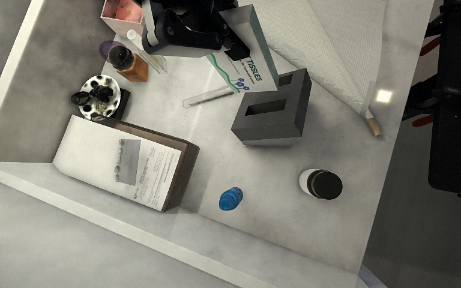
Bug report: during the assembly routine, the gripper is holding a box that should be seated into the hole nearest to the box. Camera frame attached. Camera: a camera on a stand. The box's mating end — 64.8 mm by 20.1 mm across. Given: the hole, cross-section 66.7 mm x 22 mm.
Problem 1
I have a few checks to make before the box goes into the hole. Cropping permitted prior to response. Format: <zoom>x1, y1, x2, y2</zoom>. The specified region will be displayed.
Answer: <zoom>210, 30, 320, 140</zoom>
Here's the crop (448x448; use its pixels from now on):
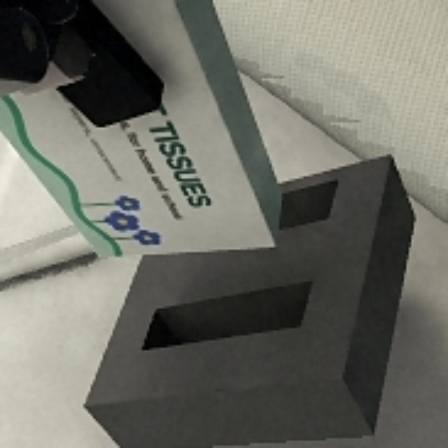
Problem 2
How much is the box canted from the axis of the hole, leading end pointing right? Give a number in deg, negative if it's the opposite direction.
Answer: -1.0
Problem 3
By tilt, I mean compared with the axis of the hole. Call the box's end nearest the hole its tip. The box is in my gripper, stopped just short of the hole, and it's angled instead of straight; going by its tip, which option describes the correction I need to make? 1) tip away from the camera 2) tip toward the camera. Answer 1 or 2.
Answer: 2
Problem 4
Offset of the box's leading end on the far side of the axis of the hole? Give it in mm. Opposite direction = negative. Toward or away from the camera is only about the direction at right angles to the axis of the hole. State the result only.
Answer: 6.3
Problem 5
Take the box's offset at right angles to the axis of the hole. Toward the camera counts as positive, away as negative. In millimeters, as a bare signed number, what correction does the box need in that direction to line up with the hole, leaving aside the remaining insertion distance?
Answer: 6.3
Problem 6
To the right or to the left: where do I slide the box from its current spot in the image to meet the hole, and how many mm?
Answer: To the left, 6.3 mm
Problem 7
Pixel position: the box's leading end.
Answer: (187, 227)
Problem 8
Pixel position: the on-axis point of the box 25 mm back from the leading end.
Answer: (165, 188)
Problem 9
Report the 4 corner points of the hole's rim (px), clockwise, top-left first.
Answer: (155, 309), (313, 280), (301, 326), (140, 351)
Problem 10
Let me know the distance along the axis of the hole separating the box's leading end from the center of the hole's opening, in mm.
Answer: 36.9
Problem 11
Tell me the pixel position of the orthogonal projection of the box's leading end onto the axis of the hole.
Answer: (177, 246)
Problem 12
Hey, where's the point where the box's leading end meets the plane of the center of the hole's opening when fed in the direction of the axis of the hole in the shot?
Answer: (231, 299)
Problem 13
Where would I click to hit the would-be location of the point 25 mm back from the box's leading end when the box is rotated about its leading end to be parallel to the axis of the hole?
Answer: (153, 172)
